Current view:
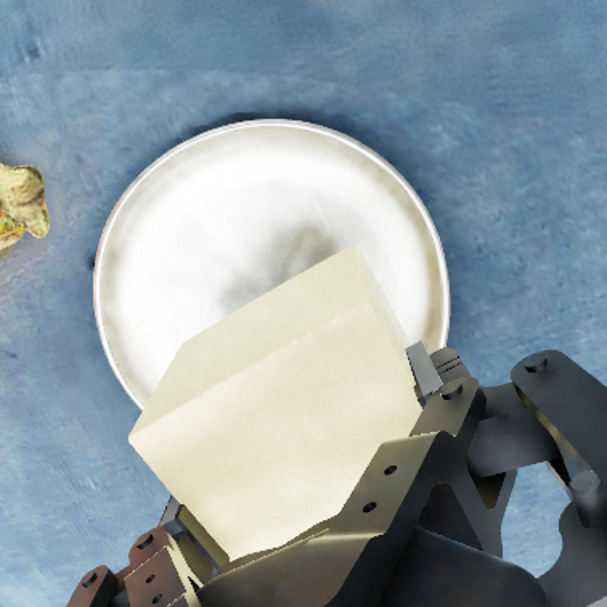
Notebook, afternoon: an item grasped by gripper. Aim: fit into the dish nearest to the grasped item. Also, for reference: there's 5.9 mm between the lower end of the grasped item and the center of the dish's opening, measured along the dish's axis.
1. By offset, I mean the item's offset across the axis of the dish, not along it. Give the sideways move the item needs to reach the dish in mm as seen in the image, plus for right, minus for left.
-24.0 mm

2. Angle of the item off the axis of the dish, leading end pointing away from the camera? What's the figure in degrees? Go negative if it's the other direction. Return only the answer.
2

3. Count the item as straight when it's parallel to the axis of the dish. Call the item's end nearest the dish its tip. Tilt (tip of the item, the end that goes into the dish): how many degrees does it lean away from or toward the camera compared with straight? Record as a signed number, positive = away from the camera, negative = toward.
2°

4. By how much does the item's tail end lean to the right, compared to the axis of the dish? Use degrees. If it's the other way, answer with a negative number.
4

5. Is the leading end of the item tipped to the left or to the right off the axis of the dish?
left

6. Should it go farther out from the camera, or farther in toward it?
Farther in toward the camera, 14.3 mm.

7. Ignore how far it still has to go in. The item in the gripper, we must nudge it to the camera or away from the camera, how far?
To the camera, 14.3 mm.
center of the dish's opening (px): [265, 312]
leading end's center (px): [315, 373]
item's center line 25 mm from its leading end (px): [315, 404]
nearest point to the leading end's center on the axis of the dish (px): [263, 317]
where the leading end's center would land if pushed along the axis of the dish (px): [317, 366]
